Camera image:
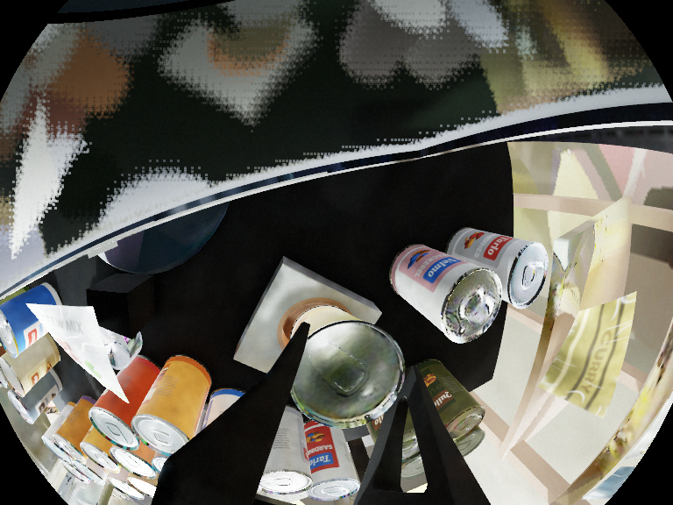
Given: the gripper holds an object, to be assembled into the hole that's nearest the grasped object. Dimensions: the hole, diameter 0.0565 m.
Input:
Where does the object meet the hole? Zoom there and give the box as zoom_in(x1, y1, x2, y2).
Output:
zoom_in(160, 225, 440, 505)
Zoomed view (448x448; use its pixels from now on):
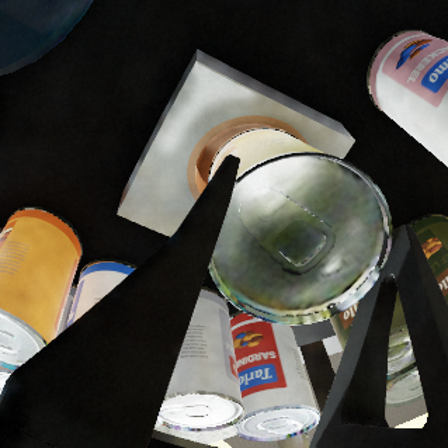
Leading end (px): (263, 181)
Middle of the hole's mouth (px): (251, 174)
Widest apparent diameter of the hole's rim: 112 px
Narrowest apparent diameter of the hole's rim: 95 px
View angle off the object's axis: 14°
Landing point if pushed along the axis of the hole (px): (260, 171)
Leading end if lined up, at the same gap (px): (254, 184)
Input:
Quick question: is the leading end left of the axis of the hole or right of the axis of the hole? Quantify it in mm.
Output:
5 mm right
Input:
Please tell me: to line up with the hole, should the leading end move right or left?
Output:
Left
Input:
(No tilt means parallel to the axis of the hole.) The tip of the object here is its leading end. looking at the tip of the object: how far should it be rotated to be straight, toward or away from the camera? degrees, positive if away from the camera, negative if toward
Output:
-19°
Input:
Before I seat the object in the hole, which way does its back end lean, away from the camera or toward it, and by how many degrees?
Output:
Toward the camera, by 19 degrees.
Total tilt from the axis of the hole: 19°
